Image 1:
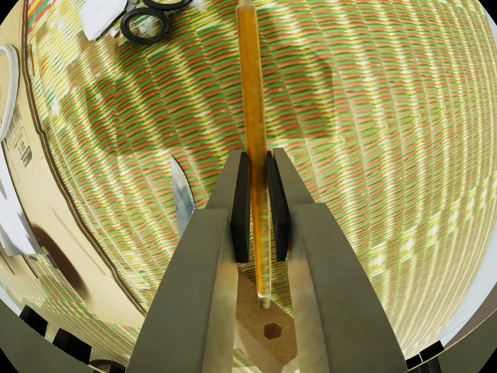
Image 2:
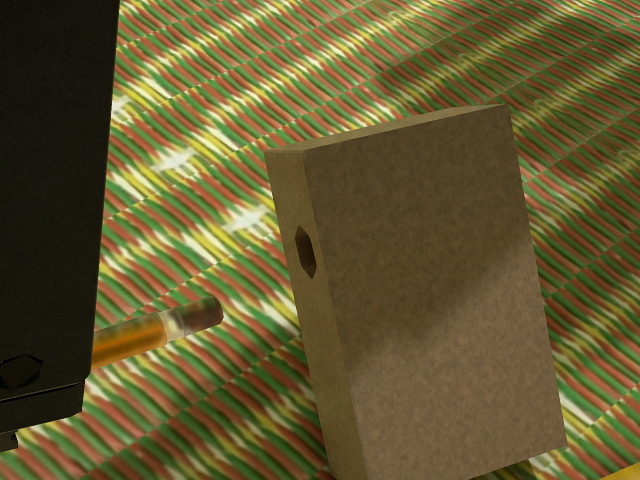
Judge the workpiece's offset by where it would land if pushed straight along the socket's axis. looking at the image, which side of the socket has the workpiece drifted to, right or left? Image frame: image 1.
left
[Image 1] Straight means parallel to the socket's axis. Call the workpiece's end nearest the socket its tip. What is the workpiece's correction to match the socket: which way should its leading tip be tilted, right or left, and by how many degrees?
Left, 3 degrees
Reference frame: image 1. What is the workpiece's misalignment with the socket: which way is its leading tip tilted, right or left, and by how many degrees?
Right, 3 degrees
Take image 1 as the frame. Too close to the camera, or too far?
Too far.
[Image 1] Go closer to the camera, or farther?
Closer.
